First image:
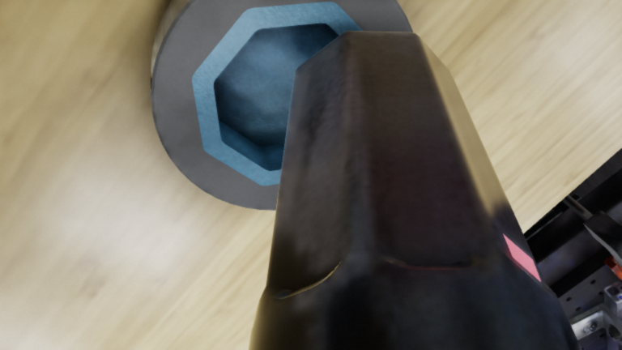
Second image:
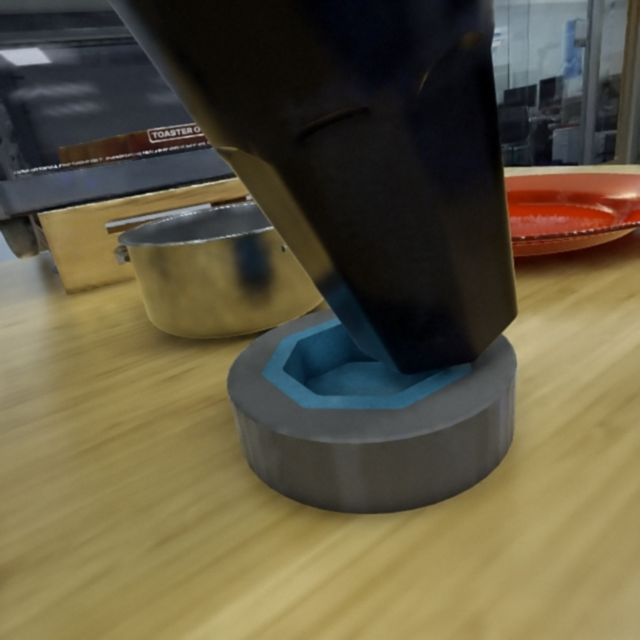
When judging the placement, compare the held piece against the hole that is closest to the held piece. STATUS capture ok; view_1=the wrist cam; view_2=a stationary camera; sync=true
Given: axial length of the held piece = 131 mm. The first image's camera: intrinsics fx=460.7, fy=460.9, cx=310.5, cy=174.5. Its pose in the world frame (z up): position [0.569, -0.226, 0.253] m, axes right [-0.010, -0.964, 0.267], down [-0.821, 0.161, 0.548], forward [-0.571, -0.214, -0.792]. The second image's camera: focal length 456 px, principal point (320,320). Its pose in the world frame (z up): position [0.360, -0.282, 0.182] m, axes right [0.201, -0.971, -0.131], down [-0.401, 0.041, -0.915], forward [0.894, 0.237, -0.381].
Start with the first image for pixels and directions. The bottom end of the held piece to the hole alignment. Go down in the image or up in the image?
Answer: Down

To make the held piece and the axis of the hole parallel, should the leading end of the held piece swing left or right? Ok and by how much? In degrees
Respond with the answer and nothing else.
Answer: 14° left

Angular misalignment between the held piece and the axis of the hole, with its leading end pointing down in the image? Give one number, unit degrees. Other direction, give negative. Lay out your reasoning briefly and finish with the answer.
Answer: Leading end at (368,92)
50 mm back along its center line: (386,221)
If it were straight, that would be at (442,174)
The difference has a component of 49.3 px down in the image
At about 3.1 px/mm, that's 49.3 / 3.1 = 15.9 mm
Its back end leans asin(15.9 / 50) = 19° that way, so its leading end points up in the image
=> -19

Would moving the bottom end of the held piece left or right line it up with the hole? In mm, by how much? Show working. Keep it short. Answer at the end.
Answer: Leading end at (368,92), hole at (294,103)
Gap along the axis ≈ 10.6 mm
Pushed straight in, it lands at (357,80)
Its miss has a component of 63.1 px right
Scale that way ≈ 2.74 px/mm
Offset = 63.1 / 2.74 = 23.0 mm
=> 23.0 mm left
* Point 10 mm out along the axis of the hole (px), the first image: (301,115)
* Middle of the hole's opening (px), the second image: (365,352)
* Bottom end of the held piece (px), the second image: (433,314)
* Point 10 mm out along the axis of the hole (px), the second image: (362,325)
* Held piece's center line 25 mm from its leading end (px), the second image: (410,255)
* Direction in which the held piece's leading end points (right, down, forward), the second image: [0.41, 0.70, 0.58]
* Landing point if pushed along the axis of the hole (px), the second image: (434,343)

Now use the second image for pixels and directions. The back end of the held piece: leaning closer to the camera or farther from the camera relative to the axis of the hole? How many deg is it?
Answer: 18° closer

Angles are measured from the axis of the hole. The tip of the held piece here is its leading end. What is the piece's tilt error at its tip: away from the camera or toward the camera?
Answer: The tip is off by 18° away from the camera.
